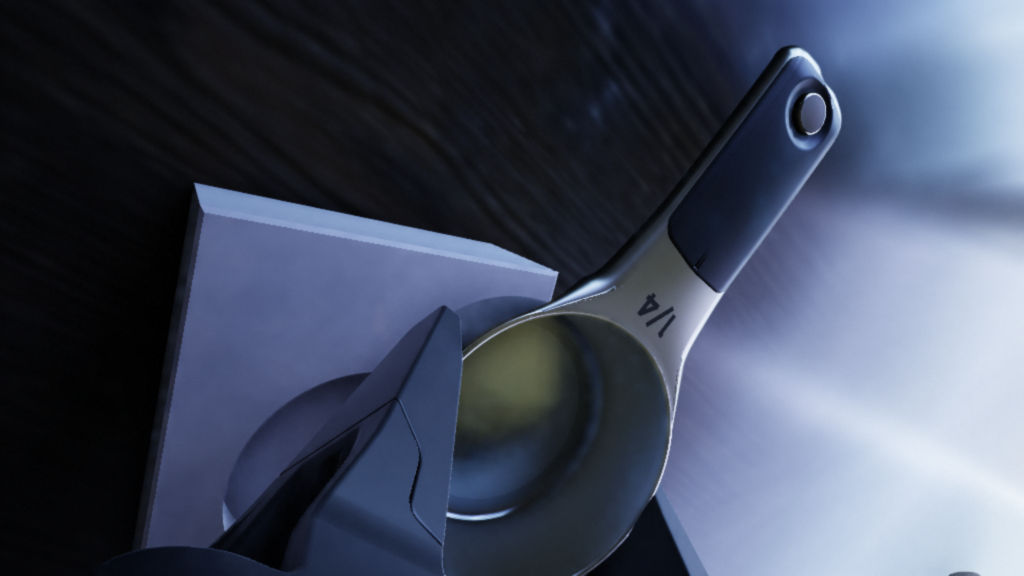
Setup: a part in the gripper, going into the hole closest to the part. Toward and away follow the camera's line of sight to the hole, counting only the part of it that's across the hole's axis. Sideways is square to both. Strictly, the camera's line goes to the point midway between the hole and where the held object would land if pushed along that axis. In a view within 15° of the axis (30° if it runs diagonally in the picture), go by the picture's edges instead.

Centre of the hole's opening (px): x=358, y=486
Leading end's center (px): x=496, y=409
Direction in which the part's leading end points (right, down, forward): [-0.43, -0.19, 0.88]

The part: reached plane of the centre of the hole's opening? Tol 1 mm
No
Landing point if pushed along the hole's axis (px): x=470, y=385

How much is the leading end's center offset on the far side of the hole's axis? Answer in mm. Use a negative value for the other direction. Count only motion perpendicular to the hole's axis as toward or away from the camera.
-2.9

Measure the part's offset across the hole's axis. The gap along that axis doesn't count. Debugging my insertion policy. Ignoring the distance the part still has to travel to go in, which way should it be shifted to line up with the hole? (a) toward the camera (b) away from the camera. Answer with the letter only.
b

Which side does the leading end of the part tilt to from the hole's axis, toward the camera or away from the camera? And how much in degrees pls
Away, 6°
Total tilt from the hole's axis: 6°
